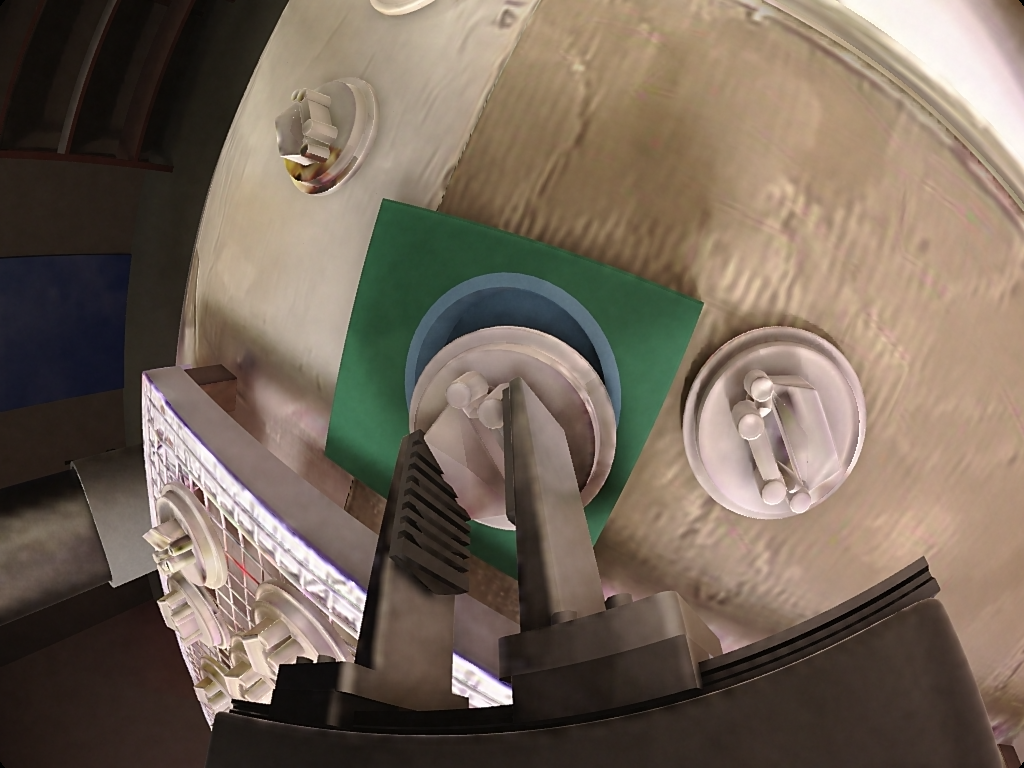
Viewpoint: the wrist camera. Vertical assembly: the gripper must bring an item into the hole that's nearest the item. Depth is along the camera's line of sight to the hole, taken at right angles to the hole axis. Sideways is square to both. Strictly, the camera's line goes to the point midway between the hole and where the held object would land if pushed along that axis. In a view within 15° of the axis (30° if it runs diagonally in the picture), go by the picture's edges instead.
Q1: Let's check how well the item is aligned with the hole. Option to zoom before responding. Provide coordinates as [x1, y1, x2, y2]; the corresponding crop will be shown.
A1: [310, 240, 830, 760]
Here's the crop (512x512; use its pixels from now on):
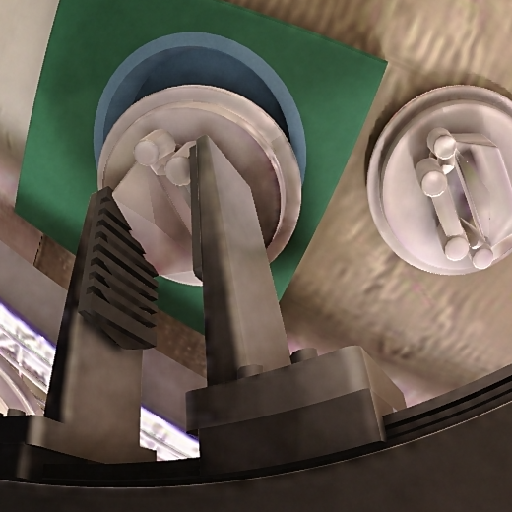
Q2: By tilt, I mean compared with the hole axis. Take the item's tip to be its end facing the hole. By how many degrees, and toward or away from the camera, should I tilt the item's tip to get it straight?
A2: 8 degrees, toward the camera.
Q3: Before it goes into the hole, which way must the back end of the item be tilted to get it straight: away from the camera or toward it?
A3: The back end must be tilted 8° away from the camera.
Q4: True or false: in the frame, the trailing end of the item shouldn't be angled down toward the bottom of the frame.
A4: True
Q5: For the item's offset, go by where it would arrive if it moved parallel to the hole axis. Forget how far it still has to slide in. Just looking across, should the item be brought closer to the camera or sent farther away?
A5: farther away
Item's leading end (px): x=196, y=188
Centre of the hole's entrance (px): x=187, y=151
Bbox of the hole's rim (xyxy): [103, 45, 291, 250]
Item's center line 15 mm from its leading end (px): x=184, y=204
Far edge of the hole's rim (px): x=113, y=189
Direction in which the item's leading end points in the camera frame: [0.24, -0.20, 0.95]
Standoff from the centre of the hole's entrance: 9.7 mm
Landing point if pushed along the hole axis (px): x=208, y=182
